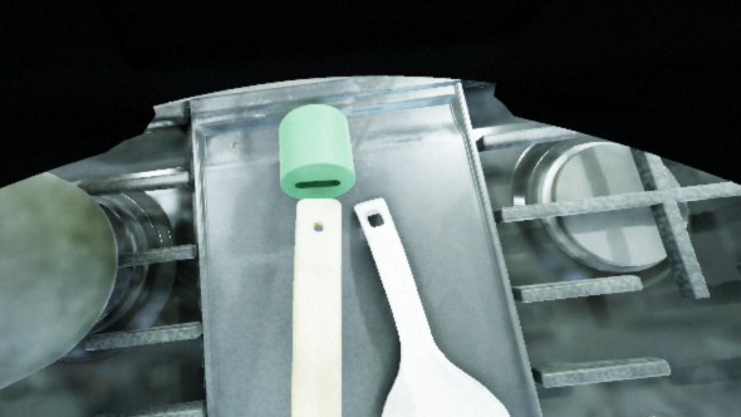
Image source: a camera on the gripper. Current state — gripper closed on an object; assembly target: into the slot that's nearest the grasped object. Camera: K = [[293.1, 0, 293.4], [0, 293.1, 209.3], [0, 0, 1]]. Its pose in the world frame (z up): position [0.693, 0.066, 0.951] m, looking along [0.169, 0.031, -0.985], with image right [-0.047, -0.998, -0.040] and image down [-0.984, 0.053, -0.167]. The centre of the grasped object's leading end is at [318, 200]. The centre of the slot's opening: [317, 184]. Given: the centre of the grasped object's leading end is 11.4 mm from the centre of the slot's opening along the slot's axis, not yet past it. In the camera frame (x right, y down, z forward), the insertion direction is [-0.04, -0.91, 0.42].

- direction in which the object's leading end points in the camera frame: [0.04, -0.92, 0.40]
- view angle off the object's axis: 64°
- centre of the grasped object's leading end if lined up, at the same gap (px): [318, 200]
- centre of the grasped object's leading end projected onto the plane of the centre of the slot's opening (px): [317, 184]
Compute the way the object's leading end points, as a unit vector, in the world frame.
[0.97, -0.07, -0.24]
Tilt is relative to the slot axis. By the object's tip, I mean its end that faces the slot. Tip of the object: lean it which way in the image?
Left
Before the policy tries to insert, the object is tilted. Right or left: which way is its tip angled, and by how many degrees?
Right, 4 degrees
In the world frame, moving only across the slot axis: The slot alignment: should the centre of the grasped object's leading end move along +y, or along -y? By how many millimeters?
0.0 mm
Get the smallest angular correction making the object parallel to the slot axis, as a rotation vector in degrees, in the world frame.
[1, 1, 4]
